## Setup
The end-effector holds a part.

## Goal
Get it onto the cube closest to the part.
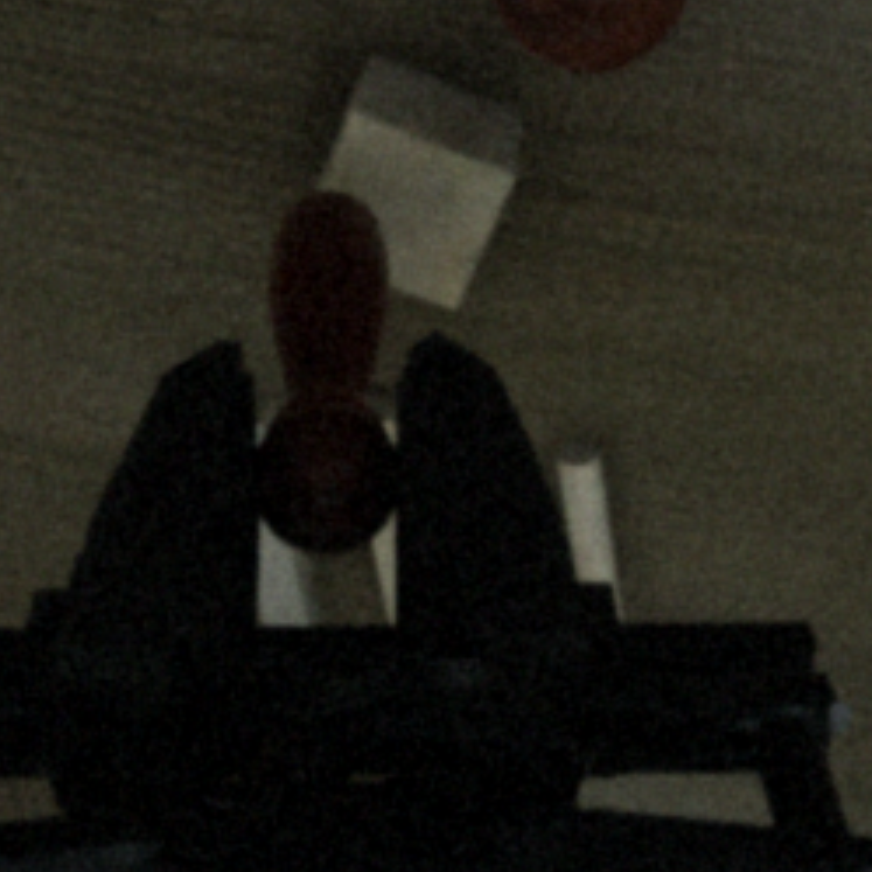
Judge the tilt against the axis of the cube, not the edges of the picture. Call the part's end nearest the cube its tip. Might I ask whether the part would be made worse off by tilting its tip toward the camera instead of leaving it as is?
No
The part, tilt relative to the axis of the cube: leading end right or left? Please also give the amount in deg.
9 degrees left
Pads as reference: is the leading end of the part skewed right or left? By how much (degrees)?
0 degrees
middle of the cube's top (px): (404, 214)
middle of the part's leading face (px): (329, 235)
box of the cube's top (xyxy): [294, 110, 517, 314]
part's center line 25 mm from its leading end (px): (328, 313)
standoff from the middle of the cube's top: 9.4 mm
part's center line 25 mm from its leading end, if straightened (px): (301, 312)
